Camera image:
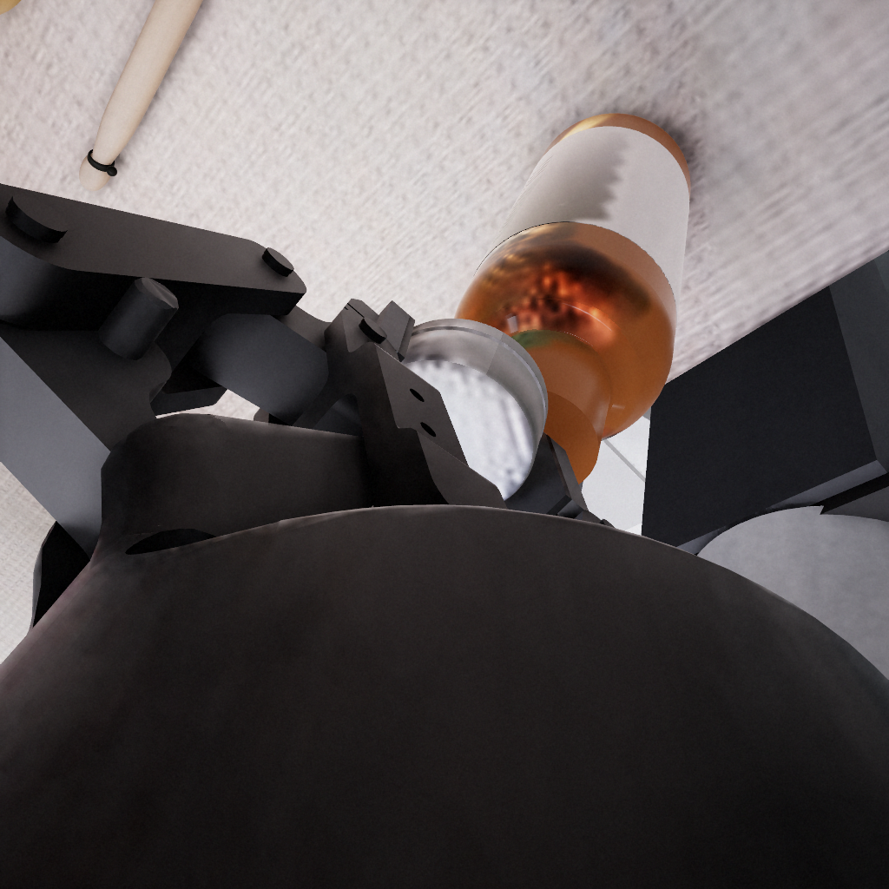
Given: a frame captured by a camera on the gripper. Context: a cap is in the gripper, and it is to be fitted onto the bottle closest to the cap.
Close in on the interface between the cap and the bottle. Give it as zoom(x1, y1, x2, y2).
zoom(260, 150, 700, 590)
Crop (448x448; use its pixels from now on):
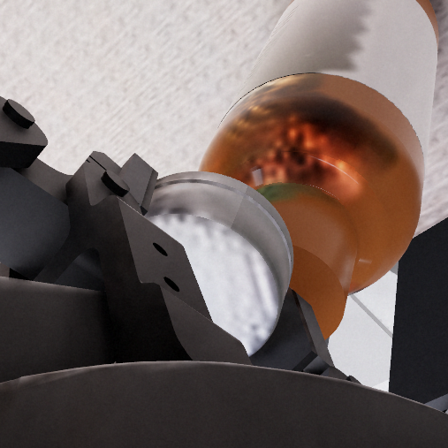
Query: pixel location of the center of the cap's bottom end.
(203, 254)
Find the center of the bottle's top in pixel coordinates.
(272, 299)
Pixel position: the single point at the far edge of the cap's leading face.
(183, 323)
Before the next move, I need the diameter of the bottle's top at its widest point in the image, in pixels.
143 px
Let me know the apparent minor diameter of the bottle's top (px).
108 px
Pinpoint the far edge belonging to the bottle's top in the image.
(254, 347)
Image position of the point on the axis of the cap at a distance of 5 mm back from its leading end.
(199, 265)
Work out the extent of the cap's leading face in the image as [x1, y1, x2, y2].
[115, 170, 293, 327]
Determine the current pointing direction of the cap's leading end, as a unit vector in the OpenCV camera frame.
[0.19, -0.54, 0.82]
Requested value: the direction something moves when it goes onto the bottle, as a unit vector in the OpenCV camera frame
[0.25, -0.62, 0.74]
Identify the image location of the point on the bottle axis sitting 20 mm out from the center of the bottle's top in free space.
(257, 356)
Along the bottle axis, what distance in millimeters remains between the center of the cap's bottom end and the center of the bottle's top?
5.1 mm
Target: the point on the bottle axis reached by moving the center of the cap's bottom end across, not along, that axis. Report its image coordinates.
(269, 312)
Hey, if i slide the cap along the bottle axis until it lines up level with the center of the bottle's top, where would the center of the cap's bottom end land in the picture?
(208, 241)
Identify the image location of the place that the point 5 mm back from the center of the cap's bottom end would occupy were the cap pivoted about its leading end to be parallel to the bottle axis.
(197, 267)
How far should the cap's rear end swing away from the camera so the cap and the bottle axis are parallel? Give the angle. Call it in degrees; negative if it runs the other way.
7
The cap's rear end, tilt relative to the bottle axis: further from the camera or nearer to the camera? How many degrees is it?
Nearer, 7 degrees
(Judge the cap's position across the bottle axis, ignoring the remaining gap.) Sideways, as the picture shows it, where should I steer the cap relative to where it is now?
Further right
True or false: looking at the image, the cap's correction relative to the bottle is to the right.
True
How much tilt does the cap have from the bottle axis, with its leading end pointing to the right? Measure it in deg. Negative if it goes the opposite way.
-2
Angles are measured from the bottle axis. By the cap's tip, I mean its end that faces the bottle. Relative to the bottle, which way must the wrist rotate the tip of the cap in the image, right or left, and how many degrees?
Right, 2 degrees
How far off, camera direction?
10.4 mm too close to the camera.
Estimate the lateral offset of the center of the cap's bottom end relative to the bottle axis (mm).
21.4 mm
